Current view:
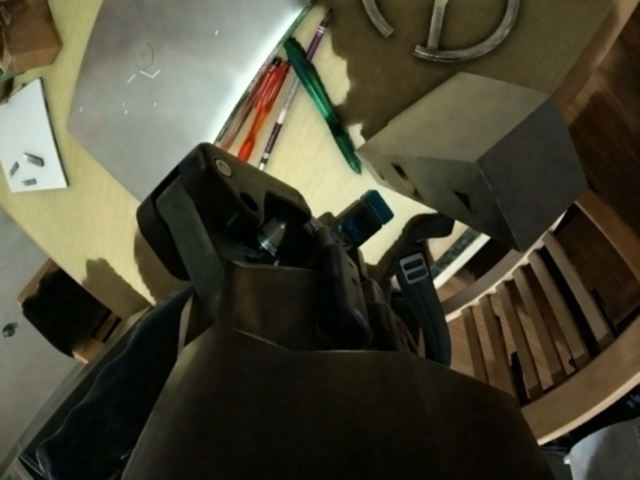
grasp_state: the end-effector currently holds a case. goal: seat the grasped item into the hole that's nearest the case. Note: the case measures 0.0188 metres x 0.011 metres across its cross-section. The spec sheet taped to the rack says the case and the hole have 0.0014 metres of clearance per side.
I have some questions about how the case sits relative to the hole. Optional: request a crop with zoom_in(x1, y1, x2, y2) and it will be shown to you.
zoom_in(320, 130, 460, 270)
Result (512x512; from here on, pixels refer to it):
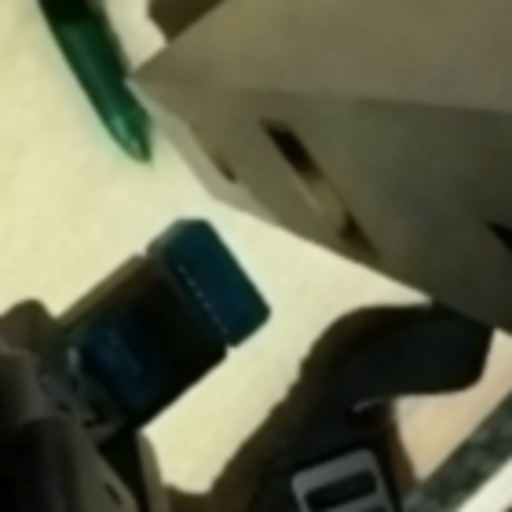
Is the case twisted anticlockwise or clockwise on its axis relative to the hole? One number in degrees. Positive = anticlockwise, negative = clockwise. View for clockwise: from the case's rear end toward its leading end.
+1
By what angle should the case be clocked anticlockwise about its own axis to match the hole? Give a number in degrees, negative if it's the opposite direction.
-1
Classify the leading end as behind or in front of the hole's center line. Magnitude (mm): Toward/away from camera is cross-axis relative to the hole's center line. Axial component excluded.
Hard to tell from this view: probably between 8 mm in front and 3 mm behind. I'd look again from closer, or from another side.
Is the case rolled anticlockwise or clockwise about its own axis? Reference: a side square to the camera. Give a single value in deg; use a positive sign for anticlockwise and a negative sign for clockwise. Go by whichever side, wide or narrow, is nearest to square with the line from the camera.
-16
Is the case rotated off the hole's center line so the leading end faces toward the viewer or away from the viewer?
away
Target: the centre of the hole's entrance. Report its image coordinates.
[319, 188]
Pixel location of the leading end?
[230, 263]
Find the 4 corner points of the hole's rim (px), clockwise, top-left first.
[264, 127], [292, 133], [374, 251], [342, 237]
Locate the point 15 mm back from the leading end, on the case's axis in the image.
[154, 326]
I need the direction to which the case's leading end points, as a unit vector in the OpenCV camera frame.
[0.77, -0.64, 0.04]
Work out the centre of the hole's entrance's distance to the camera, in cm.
17.9 cm
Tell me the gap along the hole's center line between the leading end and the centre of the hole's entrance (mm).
18
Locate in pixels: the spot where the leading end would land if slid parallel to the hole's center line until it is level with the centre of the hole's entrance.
[321, 190]
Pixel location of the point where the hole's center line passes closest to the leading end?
[228, 260]
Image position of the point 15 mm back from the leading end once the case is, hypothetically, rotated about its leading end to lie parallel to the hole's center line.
[151, 325]
